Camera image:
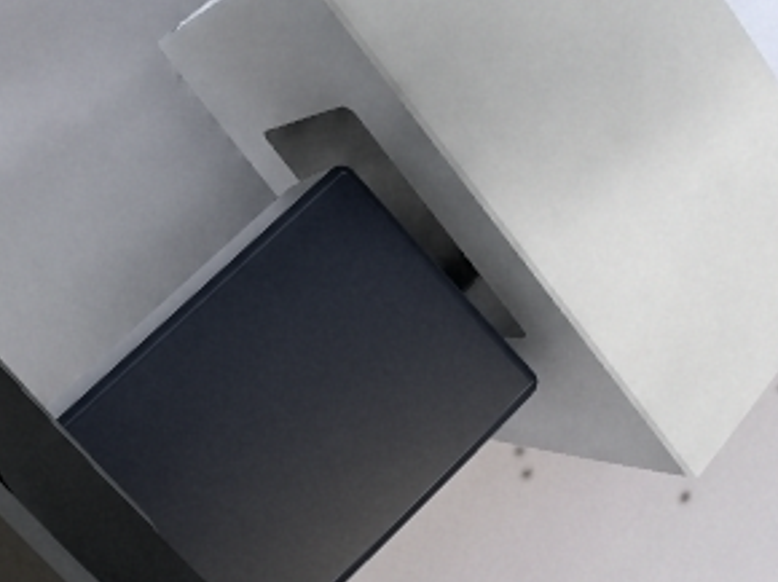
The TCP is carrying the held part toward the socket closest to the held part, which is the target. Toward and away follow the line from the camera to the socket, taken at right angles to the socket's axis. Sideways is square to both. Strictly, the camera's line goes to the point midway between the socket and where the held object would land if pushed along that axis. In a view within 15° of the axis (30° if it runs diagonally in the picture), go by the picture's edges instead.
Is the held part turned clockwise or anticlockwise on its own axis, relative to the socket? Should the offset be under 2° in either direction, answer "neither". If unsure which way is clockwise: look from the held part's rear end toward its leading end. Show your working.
Across its leading end, its midline runs from (318, 169) to (504, 377)
Matched to the socket, that would run from (323, 168) to (497, 375)
So it's rolled about 8° anticlockwise
Answer: anticlockwise

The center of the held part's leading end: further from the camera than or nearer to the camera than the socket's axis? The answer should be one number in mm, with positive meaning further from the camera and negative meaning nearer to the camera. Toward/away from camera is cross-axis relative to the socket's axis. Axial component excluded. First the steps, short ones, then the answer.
Leading end at (413, 275), socket at (388, 230)
Gap along the axis ≈ 2.4 mm
Pushed straight in, it lands at (426, 262)
Its miss has a component of 4.5 px nearer to the camera
Scale that way ≈ 2.96 px/mm
Offset = 4.5 / 2.96 = 1.5 mm
Answer: -1.5

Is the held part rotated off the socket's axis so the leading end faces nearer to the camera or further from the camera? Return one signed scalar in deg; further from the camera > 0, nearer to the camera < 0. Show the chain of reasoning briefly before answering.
If it were straight, the held part would be seen about 70° from end-on
It's seen about 77° from end-on
Its rear end leans 77 - 70 = 7° further from the camera, so its leading end points nearer to the camera
Answer: -7
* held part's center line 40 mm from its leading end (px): (168, 507)
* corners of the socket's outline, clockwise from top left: (260, 132), (348, 104), (530, 338), (420, 331)
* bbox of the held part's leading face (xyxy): [295, 156, 548, 382]
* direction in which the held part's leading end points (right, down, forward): [0.71, -0.63, 0.32]
